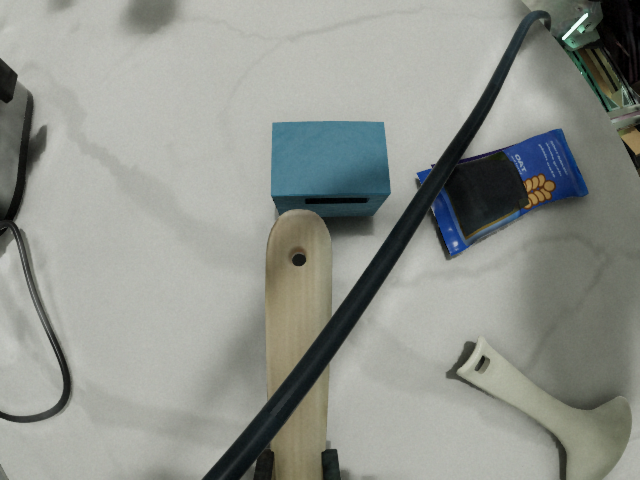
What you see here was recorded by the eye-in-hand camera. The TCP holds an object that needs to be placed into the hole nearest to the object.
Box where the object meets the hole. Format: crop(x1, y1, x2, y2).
crop(180, 150, 460, 430)
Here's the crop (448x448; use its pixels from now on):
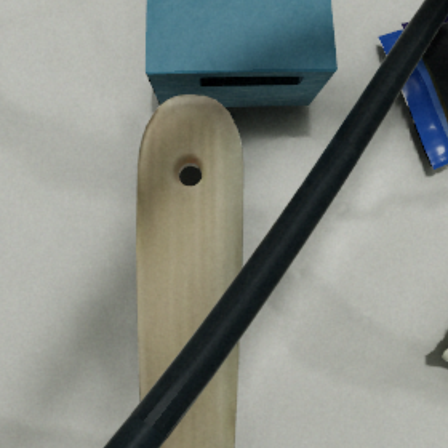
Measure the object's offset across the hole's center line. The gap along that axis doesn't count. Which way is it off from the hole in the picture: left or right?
Left
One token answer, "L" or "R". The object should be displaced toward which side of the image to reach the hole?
R
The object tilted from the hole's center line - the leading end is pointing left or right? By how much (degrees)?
3 degrees right
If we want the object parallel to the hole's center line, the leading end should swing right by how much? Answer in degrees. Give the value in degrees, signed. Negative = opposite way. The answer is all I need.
-3
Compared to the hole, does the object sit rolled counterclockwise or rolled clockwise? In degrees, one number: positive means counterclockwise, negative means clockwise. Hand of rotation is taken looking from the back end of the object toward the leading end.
-2
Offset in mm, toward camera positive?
4.7 mm
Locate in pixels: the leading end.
(193, 96)
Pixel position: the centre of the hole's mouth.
(250, 81)
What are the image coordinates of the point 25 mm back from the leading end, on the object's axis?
(189, 190)
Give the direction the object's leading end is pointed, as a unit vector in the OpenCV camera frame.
[0.03, -0.99, 0.14]
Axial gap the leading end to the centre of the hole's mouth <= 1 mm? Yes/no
no
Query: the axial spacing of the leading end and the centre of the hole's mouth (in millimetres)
5.1
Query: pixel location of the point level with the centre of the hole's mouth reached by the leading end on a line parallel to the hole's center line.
(192, 78)
